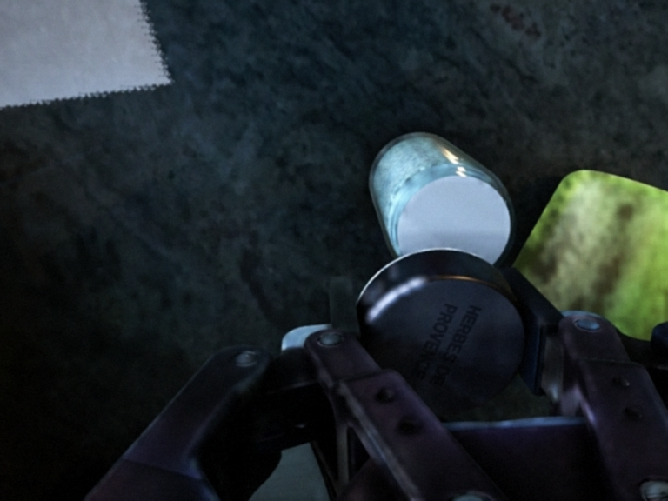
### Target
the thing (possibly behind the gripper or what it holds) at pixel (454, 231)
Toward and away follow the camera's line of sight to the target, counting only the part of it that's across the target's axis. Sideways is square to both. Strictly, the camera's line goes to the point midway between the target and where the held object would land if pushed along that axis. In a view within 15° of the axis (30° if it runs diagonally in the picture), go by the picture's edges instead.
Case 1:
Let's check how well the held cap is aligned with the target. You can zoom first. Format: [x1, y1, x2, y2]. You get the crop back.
[260, 121, 640, 501]
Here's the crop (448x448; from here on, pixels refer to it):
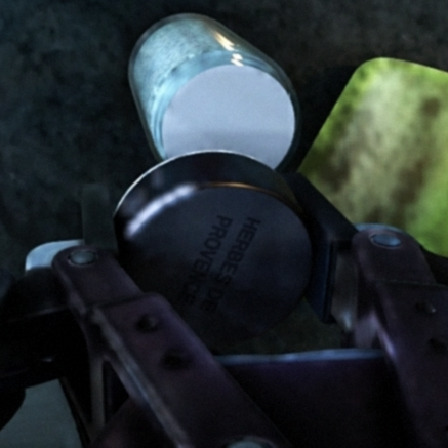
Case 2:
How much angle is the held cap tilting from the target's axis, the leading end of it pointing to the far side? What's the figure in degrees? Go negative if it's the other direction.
-6
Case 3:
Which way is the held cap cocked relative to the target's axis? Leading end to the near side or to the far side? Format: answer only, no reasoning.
near side
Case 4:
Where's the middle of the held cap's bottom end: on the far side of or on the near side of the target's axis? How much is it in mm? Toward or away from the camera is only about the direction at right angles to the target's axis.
far side, 8 mm
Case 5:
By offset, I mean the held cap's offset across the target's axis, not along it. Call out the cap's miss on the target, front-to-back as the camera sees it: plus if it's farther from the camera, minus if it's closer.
+8 mm
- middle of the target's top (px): (229, 130)
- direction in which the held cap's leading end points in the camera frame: [-0.02, -0.43, 0.90]
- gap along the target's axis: 31 mm
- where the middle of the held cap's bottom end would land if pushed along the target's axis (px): (183, 186)
